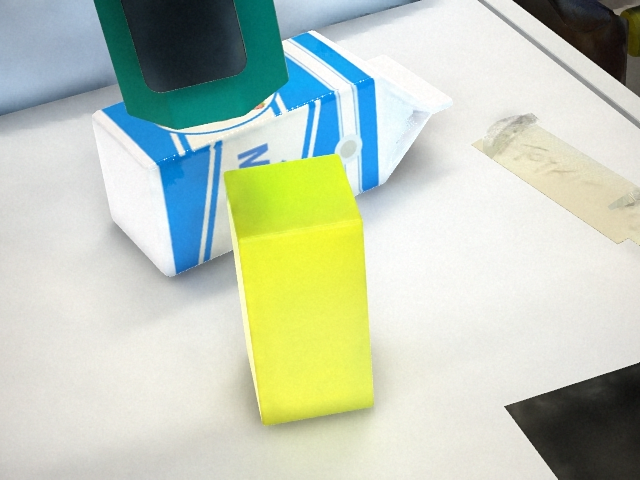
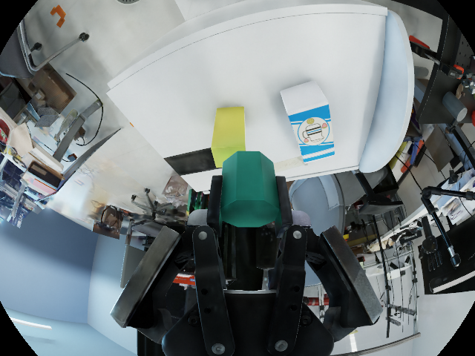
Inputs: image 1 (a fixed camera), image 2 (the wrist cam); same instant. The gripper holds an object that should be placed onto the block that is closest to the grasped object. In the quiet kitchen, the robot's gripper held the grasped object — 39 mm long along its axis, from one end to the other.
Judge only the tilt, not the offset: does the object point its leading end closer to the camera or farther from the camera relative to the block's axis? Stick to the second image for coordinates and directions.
Farther
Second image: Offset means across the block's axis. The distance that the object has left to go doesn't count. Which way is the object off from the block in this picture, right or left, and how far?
Right, 15.4 mm
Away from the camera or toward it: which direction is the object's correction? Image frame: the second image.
Away from the camera.
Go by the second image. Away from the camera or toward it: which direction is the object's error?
Toward the camera.
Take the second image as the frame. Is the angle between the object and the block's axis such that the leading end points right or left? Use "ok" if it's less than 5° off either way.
ok
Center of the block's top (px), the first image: (290, 194)
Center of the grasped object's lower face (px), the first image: (207, 82)
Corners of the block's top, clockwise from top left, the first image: (221, 169), (339, 151), (364, 220), (236, 241)
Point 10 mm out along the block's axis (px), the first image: (286, 159)
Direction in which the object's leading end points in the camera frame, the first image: [0.16, 0.78, 0.61]
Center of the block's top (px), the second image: (229, 158)
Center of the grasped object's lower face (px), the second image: (248, 168)
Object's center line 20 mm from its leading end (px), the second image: (248, 190)
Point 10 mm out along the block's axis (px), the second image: (229, 166)
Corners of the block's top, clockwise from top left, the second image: (210, 148), (245, 146), (246, 167), (215, 168)
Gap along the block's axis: 23.8 mm
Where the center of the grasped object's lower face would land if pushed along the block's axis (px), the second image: (247, 145)
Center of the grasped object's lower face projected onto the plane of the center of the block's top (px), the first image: (218, 166)
